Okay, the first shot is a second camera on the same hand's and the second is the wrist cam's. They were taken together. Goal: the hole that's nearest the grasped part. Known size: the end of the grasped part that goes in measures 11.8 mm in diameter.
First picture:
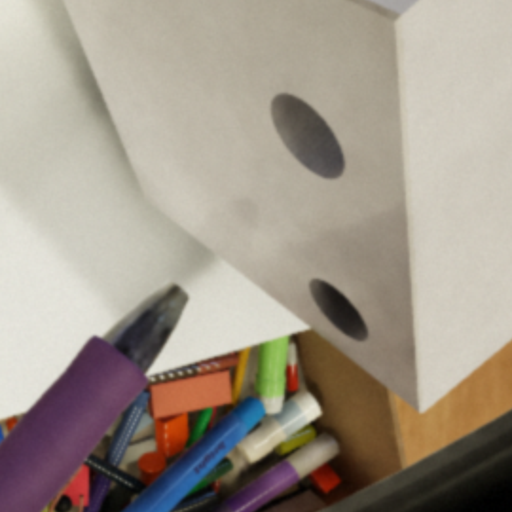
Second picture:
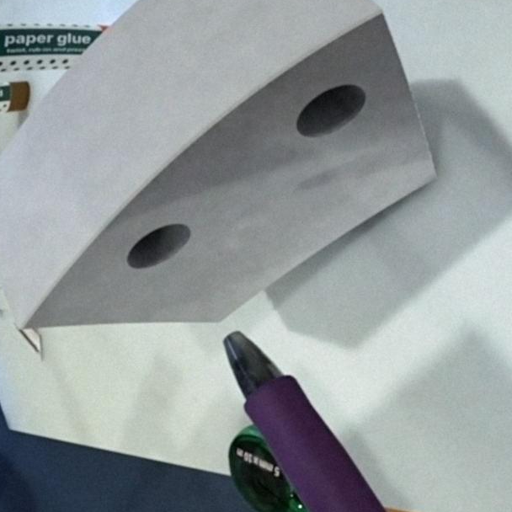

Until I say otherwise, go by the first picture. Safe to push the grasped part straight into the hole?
No. Tilt the grasped part's back end 10.1 deg toward the top of the picture, pivoting on its leading end. Move the grasped part 5.2 mm toward the top of the picture and 2.7 mm toward the viewer. Then push it straight in.
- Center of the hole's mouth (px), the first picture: [306, 137]
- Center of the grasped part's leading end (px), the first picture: [178, 289]
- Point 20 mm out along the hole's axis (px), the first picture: [205, 222]
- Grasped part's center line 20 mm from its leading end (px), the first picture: [96, 388]
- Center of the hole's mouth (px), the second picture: [159, 246]
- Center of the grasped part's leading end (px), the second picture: [231, 337]
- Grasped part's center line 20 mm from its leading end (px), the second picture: [284, 417]
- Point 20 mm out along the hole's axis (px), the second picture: [199, 316]
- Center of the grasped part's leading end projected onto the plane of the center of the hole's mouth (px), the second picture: [169, 229]
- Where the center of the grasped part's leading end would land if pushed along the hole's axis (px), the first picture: [322, 168]
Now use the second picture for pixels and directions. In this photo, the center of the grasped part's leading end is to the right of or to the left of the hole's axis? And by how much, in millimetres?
3.7 mm right
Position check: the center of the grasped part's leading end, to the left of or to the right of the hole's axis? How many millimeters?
3.7 mm right
